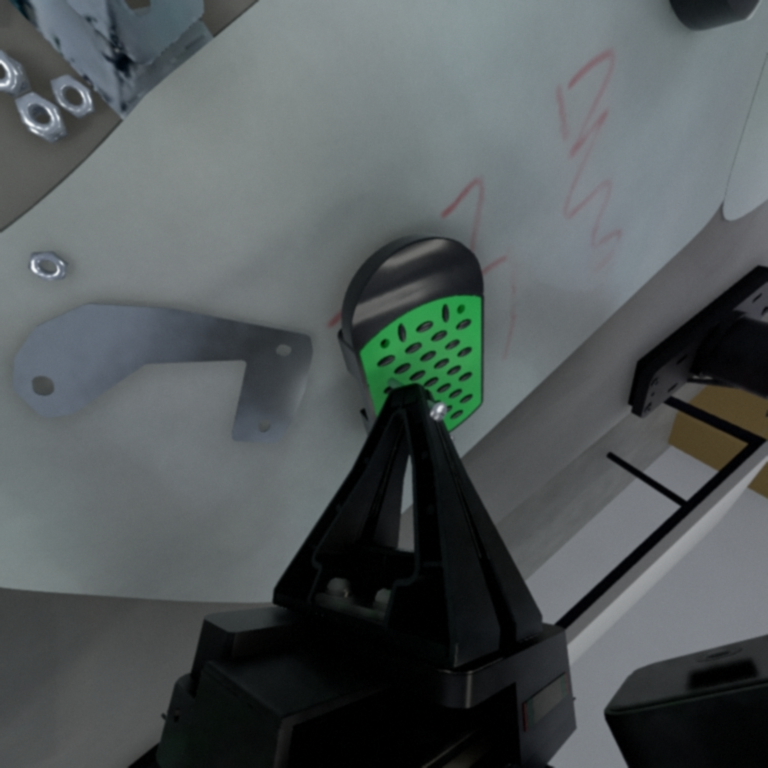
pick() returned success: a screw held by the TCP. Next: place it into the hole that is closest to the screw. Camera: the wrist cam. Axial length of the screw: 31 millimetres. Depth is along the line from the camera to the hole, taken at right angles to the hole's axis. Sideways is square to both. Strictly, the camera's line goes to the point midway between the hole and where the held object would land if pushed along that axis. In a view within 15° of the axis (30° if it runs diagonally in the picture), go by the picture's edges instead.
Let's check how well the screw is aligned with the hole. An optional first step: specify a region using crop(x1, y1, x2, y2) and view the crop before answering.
crop(320, 290, 470, 440)
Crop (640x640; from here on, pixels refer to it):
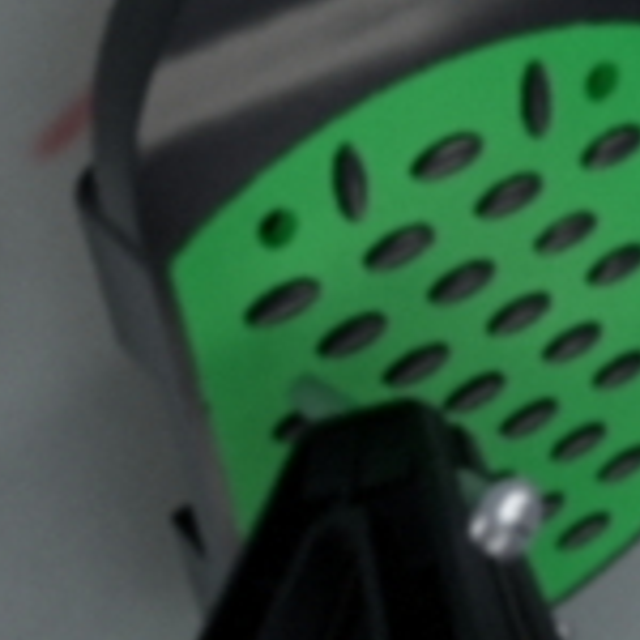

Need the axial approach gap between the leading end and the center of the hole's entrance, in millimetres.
5 mm

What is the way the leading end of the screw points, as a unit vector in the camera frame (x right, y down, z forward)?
[-0.55, -0.37, 0.74]

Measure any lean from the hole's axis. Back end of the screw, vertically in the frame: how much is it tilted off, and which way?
7°, up

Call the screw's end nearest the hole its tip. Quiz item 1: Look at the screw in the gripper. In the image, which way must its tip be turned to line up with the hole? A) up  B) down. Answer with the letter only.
A

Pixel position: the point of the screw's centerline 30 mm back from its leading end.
(508, 524)

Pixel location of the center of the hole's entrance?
(277, 229)

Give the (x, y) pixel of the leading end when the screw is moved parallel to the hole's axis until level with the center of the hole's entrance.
(280, 369)

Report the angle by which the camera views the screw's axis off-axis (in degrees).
43°

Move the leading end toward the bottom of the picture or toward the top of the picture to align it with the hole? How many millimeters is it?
up, 10 mm

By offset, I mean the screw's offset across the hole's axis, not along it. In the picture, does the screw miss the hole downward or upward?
It misses downward in the picture.

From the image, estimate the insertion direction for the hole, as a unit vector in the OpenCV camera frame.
[-0.48, -0.48, 0.74]

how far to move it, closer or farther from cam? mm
closer, 12 mm

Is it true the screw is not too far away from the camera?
No

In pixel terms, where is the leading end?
(302, 390)
